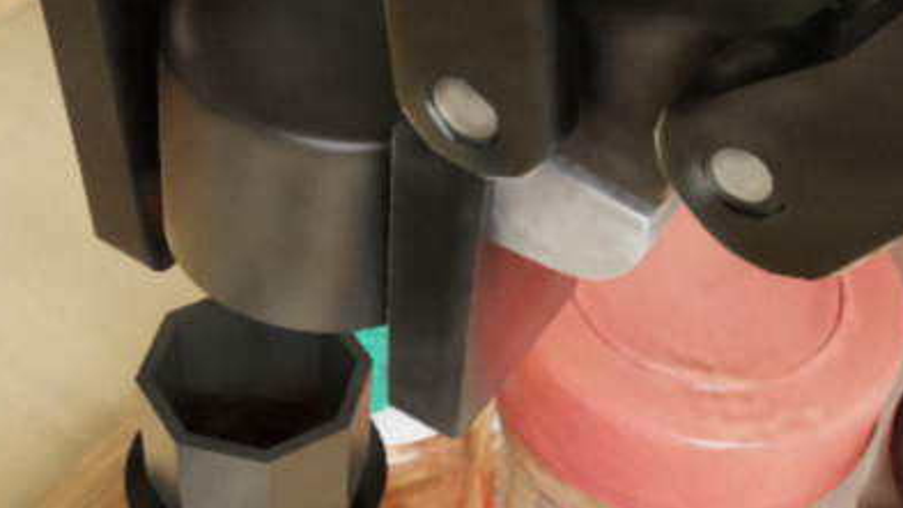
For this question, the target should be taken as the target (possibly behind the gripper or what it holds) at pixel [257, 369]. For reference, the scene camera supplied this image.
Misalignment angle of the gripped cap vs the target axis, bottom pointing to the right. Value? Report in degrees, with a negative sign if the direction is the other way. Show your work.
Bottom at (322,223)
20 mm back along its center line: (340,31)
If it were straight, that would be at (324,41)
The difference has a component of 16.2 px to the right
At about 13.36 px/mm, that's 16.2 / 13.36 = 1.2 mm
Its tail end leans asin(1.2 / 20) = 3° that way, so its bottom points to the left
Answer: -3

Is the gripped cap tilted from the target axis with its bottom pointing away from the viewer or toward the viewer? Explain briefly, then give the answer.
If it were straight, the gripped cap would be seen about 44° from end-on
It's seen about 48° from end-on
Its tail end leans 48 - 44 = 4° away from the viewer, so its bottom points toward the viewer
Answer: Toward

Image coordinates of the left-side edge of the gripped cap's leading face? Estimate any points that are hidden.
(162,215)

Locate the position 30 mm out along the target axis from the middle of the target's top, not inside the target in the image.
(249,134)

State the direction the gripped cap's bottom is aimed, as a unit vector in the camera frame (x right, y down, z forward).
[-0.23, 0.68, 0.70]

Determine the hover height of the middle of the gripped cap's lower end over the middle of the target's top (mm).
18.9 mm

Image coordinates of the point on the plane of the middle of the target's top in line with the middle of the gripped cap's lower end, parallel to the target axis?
(320,360)
